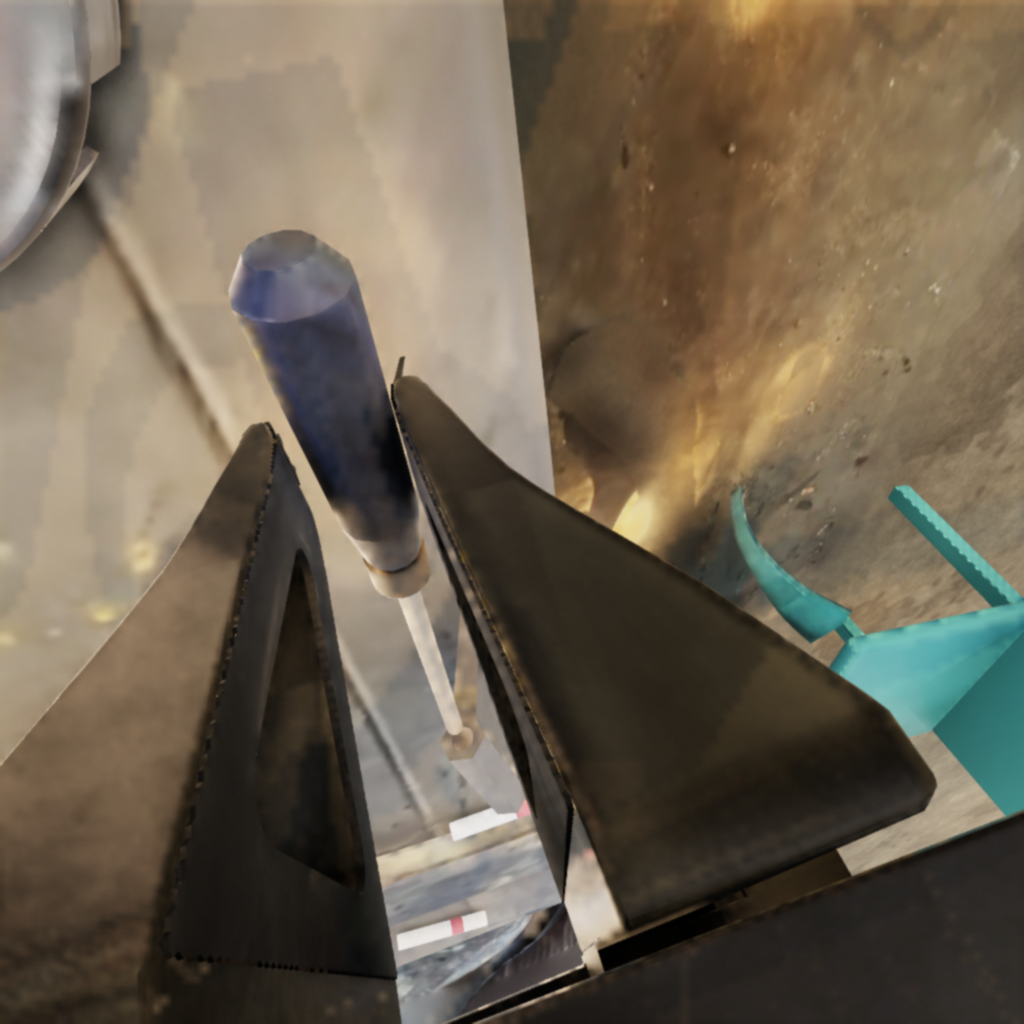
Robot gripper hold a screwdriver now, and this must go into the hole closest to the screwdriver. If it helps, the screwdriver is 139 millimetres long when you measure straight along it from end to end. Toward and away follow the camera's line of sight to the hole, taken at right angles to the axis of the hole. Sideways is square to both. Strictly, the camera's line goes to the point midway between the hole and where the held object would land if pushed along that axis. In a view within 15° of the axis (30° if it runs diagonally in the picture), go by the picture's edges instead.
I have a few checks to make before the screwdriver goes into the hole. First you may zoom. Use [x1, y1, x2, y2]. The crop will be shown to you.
[370, 660, 490, 780]
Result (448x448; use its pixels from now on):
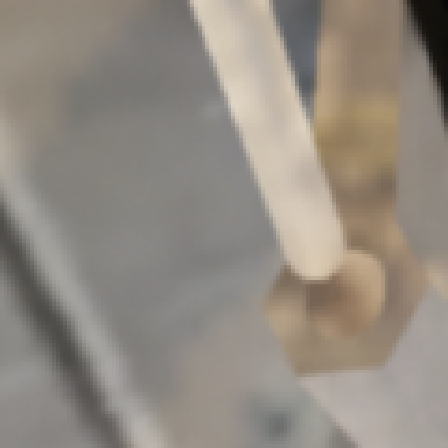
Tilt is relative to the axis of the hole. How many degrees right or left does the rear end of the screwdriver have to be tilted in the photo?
7° left.
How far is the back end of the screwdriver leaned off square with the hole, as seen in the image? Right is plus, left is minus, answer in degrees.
7°
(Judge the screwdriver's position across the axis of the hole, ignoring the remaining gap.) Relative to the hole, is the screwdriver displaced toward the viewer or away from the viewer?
Away from the viewer
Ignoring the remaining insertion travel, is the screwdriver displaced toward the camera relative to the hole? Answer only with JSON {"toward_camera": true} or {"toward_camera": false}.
{"toward_camera": false}
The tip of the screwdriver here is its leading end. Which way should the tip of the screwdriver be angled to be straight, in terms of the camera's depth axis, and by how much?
Toward the camera, 12°
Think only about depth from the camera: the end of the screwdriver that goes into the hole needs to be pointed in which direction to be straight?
Toward the camera
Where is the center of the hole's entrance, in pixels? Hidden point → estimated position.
(345,294)
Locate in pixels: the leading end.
(317,252)
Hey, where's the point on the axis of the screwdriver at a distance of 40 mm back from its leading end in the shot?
(230,15)
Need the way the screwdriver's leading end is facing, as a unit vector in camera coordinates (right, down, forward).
[0.06, 0.62, 0.78]
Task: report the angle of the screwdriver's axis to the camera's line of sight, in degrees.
22°
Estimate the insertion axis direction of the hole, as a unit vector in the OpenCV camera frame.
[0.29, 0.66, 0.69]
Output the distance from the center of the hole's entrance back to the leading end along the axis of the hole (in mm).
2.8 mm
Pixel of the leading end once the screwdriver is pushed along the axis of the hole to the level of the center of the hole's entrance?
(330,268)
